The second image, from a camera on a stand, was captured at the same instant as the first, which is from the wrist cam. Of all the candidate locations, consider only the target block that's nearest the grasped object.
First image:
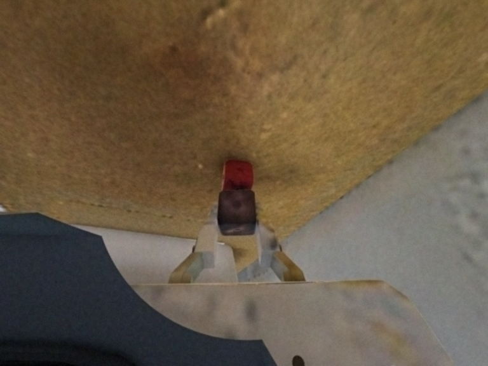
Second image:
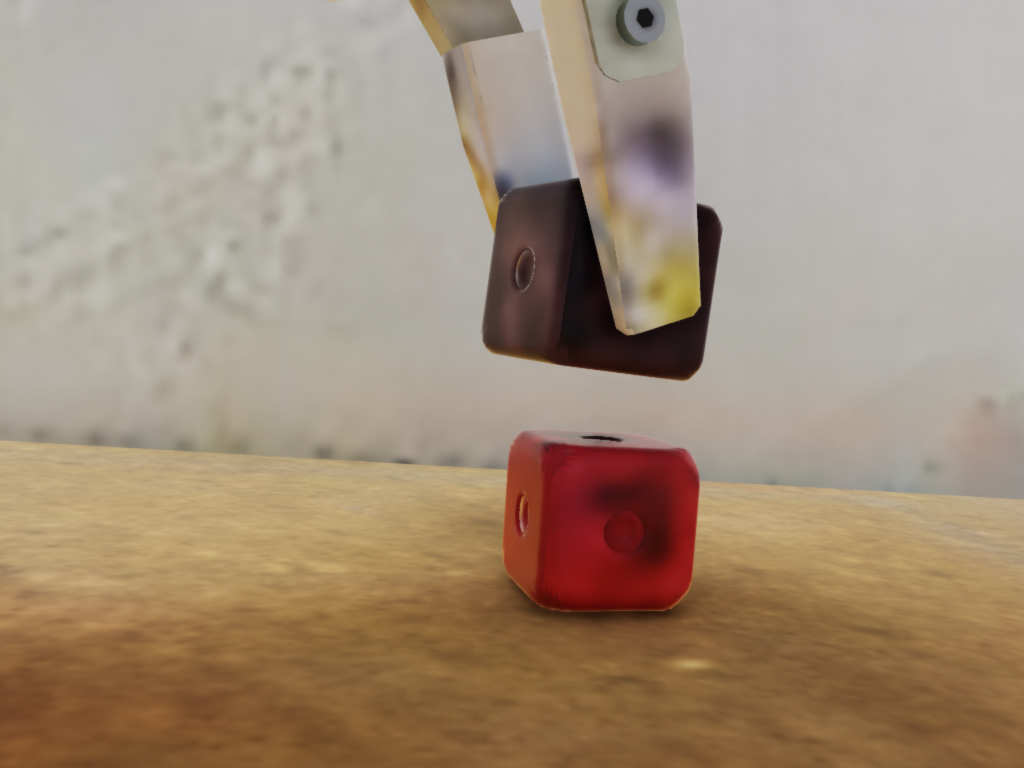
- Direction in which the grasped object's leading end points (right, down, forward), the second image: [-0.14, 0.99, 0.04]
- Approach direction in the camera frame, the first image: [-0.04, -0.77, 0.64]
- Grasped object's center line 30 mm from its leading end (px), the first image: (237, 224)
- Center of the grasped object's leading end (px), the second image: (585, 367)
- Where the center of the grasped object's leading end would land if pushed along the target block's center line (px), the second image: (580, 438)

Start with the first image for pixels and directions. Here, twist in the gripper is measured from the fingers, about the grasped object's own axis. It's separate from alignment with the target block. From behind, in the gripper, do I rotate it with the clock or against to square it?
with

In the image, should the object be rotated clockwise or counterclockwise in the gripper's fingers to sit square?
clockwise
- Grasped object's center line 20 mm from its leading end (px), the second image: (599, 272)

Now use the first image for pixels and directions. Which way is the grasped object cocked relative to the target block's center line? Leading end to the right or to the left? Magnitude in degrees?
Right, 1°

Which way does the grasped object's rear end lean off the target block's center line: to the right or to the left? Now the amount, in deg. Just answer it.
Left, 1°

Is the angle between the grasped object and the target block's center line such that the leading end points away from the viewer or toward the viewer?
Toward

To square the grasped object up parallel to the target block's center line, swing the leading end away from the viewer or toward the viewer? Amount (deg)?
Away, 4°

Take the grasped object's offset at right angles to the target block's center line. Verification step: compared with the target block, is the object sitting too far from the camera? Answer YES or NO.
NO

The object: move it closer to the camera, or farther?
Farther

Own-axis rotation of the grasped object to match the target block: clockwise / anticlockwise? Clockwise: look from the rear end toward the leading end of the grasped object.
Clockwise
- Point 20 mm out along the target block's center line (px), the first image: (237, 204)
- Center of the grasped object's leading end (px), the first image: (237, 197)
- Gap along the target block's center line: 15.0 mm
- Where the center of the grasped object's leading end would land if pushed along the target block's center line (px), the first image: (237, 186)
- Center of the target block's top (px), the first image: (237, 189)
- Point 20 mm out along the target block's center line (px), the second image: (608, 344)
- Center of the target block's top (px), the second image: (602, 438)
